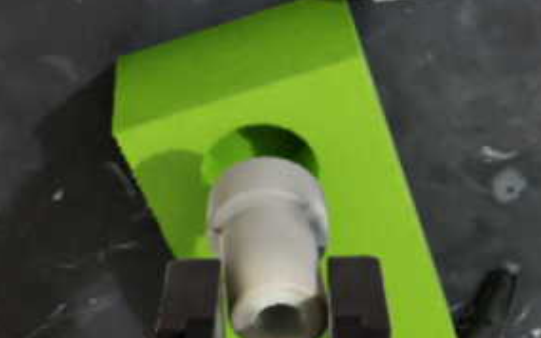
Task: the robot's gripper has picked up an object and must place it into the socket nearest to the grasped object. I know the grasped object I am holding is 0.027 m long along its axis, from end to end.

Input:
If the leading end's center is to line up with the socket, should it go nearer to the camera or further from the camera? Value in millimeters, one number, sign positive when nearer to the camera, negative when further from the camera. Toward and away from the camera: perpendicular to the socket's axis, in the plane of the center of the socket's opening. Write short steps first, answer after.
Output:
Leading end at (267, 203), socket at (259, 174)
Gap along the axis ≈ 20.8 mm
Pushed straight in, it lands at (259, 133)
Its miss has a component of 40.1 px nearer to the camera
Scale that way ≈ 4.32 px/mm
Offset = 40.1 / 4.32 = 9.3 mm
Answer: -9.3

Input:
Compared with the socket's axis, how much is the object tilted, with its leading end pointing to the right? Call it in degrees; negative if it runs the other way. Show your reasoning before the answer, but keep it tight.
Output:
Leading end at (267, 203)
20 mm back along its center line: (265, 284)
If it were straight, that would be at (275, 282)
The difference has a component of 9.8 px to the left
At about 6.39 px/mm, that's 9.8 / 6.39 = 1.5 mm
Its back end leans asin(1.5 / 20) = 4° that way, so its leading end points to the right
Answer: +4

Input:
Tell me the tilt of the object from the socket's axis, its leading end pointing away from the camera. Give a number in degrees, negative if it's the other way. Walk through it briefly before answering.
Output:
Leading end at (267, 203)
20 mm back along its center line: (265, 284)
If it were straight, that would be at (275, 282)
The difference has a component of 1.1 px further from the camera
At about 4.76 px/mm, that's 1.1 / 4.76 = 0.2 mm
Its back end leans asin(0.2 / 20) = 1° that way, so its leading end points nearer to the camera
Answer: -1

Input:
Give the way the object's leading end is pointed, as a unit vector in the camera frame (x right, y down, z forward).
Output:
[0.01, -0.58, 0.81]

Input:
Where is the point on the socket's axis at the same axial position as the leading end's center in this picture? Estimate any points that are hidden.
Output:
(267, 245)

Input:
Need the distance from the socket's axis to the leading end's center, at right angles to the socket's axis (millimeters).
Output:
9.3 mm
